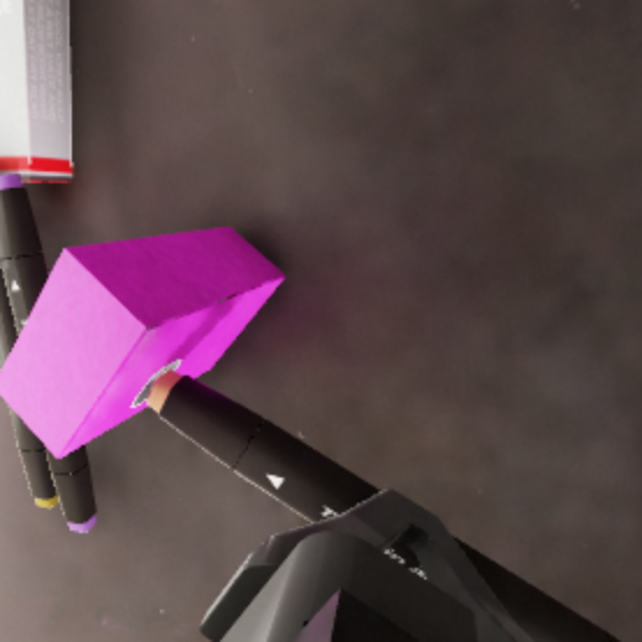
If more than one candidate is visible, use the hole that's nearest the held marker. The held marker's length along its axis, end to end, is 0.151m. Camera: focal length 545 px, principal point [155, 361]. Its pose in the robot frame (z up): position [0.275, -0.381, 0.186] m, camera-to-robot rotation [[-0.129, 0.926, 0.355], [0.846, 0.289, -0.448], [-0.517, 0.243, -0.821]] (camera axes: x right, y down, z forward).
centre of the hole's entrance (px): [156, 383]
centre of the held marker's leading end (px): [157, 385]
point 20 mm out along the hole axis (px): [204, 431]
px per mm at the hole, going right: 3.4
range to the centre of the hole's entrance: 16.1 cm
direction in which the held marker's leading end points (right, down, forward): [-0.82, -0.52, 0.23]
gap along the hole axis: 1.8 mm
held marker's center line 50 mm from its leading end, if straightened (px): [289, 518]
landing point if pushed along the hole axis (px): [152, 380]
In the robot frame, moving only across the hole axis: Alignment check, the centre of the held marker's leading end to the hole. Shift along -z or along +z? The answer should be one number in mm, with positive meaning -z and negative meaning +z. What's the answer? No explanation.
5.4
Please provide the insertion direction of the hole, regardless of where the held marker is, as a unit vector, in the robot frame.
[-0.46, -0.89, 0.00]
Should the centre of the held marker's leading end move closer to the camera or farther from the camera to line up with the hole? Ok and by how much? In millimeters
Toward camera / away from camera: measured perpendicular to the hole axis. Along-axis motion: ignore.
Unclear from this view: probably between 4.0 mm farther and 18.0 mm farther. I'd look again from closer, or from another side.
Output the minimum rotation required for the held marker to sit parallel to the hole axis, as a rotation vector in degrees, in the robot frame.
[6, -3, -10]
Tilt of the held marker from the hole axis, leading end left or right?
left
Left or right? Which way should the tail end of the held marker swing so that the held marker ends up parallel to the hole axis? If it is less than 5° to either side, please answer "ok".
left
